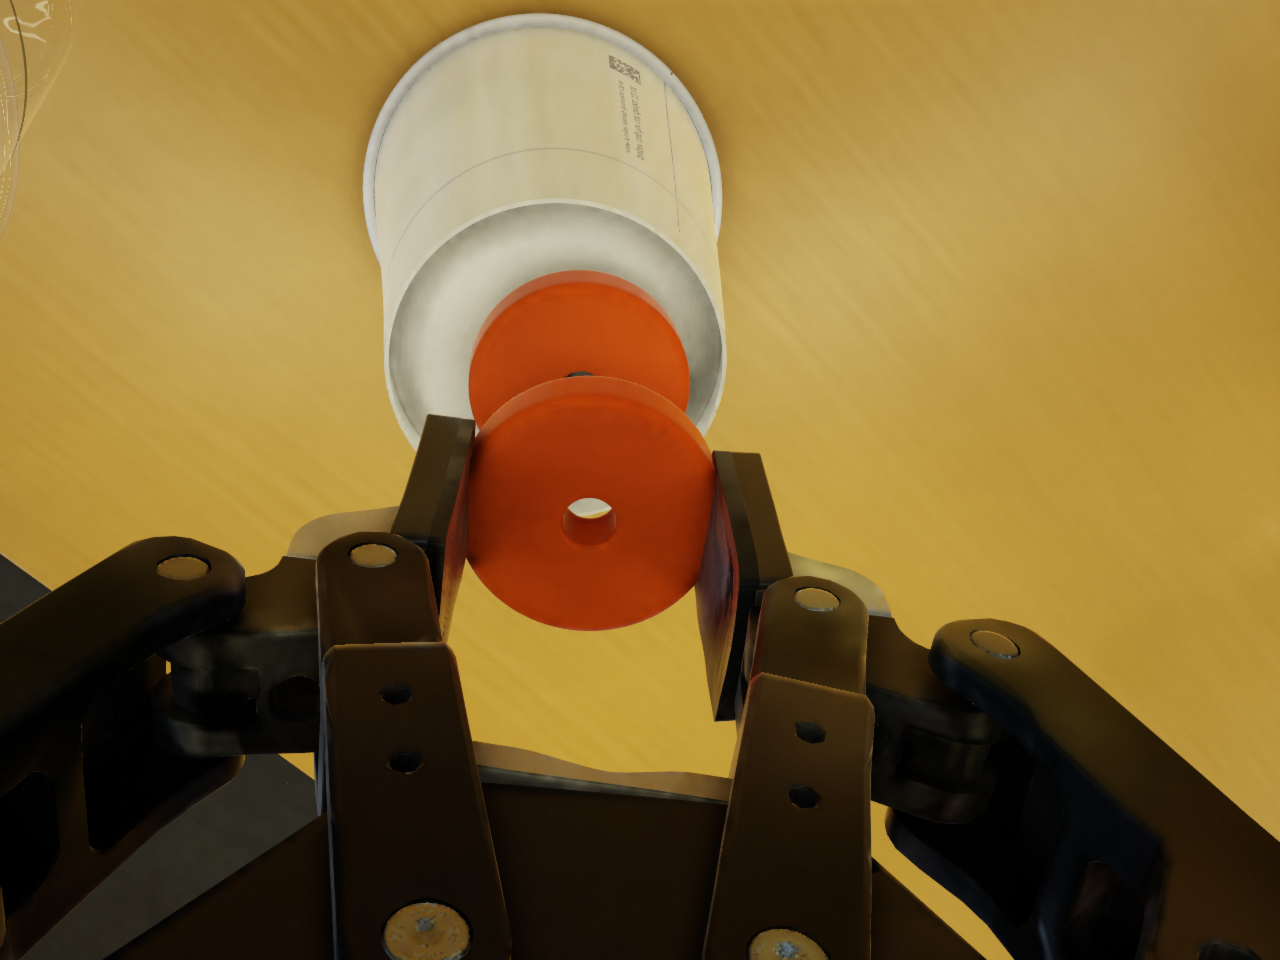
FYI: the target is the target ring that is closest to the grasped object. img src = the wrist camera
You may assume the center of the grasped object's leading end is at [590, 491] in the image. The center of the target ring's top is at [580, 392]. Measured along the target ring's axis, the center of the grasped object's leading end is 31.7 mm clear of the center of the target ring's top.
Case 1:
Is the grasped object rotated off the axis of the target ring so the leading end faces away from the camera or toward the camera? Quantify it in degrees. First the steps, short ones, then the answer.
If it were straight, the grasped object would be seen about 28° from end-on
It's seen about 27° from end-on
Its rear end leans 28 - 27 = 1° toward the camera, so its leading end points away from the camera
Answer: away, 1 degree
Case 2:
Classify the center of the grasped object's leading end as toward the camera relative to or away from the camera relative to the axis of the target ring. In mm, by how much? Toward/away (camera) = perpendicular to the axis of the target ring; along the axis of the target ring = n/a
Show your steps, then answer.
Leading end at [590, 491], target ring at [580, 392]
Gap along the axis ≈ 31.7 mm
Pushed straight on, it lands at [580, 403]
Its miss has a component of 10.5 px away from the camera
Scale that way ≈ 5.46 px/mm
Offset = 10.5 / 5.46 = 1.9 mm
Answer: away, 1.9 mm
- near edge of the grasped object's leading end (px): [576, 372]
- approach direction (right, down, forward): [-0.09, -0.46, 0.89]
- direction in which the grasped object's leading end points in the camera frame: [-0.03, -0.45, 0.89]
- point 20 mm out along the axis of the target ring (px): [586, 444]
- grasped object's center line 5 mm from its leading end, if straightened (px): [591, 507]
